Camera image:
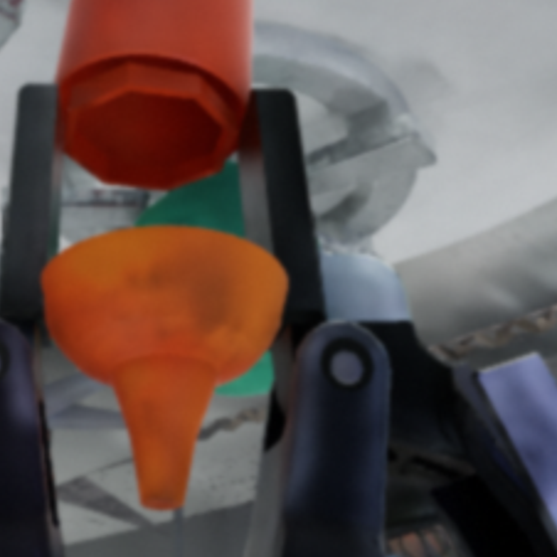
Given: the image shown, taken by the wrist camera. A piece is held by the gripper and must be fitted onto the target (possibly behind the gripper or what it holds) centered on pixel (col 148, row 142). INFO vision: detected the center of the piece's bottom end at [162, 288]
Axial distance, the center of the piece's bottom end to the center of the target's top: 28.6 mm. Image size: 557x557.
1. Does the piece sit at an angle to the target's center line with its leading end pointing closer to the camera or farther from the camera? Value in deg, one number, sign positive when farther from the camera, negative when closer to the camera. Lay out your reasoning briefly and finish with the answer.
If it were straight, the piece would be seen about 62° from end-on
It's seen about 62° from end-on
Its rear end leans 62 - 62 = 0°
Final answer: 0
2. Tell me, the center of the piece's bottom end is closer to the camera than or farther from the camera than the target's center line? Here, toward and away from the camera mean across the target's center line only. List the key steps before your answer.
Leading end at [162, 288], target at [148, 142]
Gap along the axis ≈ 28.6 mm
Pushed straight on, it lands at [163, 131]
Its miss has a component of 11.5 px closer to the camera
Scale that way ≈ 3.7 px/mm
Offset = 11.5 / 3.7 = 3.1 mm
Final answer: Closer
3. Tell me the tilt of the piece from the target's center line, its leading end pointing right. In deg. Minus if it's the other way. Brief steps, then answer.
Leading end at [162, 288]
20 mm back along its center line: [169, 429]
If it were straight, that would be at [160, 429]
The difference has a component of 8.5 px right
At about 7.82 px/mm, that's 8.5 / 7.82 = 1.1 mm
Its rear end leans asin(1.1 / 20) = 3° that way, so its leading end points left
Final answer: -3
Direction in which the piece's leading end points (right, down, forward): [-0.01, -0.77, 0.63]
